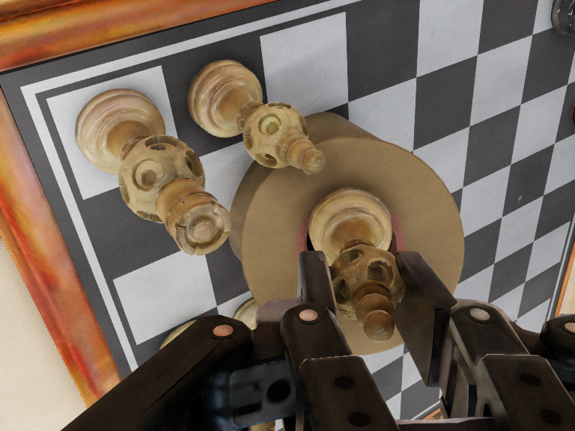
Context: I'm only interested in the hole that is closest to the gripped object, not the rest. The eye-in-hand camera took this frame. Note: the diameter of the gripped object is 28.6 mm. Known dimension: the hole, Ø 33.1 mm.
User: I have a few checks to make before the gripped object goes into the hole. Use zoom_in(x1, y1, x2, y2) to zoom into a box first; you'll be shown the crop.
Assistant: zoom_in(230, 130, 490, 390)
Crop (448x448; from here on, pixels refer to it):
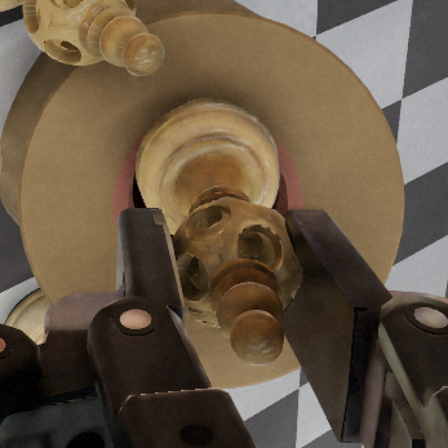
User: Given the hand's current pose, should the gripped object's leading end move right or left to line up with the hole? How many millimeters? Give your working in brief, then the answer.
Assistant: Leading end at (206, 165), hole at (207, 204)
Gap along the axis ≈ 5.2 mm
Pushed straight in, it lands at (206, 161)
Its miss has a component of 2.5 px left
Scale that way ≈ 4.86 px/mm
Offset = 2.5 / 4.86 = 0.5 mm
Answer: right, 0.5 mm
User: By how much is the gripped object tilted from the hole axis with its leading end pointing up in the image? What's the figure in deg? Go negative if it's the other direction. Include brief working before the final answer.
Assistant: Leading end at (206, 165)
50 mm back along its center line: (243, 283)
If it were straight, that would be at (214, 208)
The difference has a component of 76.9 px down in the image
At about 6.46 px/mm, that's 76.9 / 6.46 = 11.9 mm
Its back end leans asin(11.9 / 50) = 14° that way, so its leading end points up in the image
Answer: 14
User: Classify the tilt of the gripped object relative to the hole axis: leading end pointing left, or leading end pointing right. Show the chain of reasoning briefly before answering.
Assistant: Leading end at (206, 165)
50 mm back along its center line: (243, 283)
If it were straight, that would be at (214, 208)
The difference has a component of 31.0 px right
At about 6.63 px/mm, that's 31.0 / 6.63 = 4.7 mm
Its back end leans asin(4.7 / 50) = 5° that way, so its leading end points left
Answer: left
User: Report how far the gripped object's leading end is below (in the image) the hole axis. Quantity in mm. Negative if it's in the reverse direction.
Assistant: -8.9
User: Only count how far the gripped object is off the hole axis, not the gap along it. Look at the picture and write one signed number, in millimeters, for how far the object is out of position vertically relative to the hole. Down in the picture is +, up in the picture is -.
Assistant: -8.9 mm
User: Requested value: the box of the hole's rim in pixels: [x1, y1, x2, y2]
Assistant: [128, 124, 287, 282]
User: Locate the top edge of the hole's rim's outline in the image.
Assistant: (208, 124)
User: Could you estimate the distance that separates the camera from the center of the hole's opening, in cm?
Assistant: 20.4 cm
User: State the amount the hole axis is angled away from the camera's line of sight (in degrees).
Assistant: 10°
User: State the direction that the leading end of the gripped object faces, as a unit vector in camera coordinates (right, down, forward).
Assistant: [-0.01, -0.35, 0.94]
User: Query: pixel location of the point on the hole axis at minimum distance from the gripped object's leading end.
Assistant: (208, 208)
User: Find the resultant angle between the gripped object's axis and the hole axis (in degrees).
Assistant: 15°
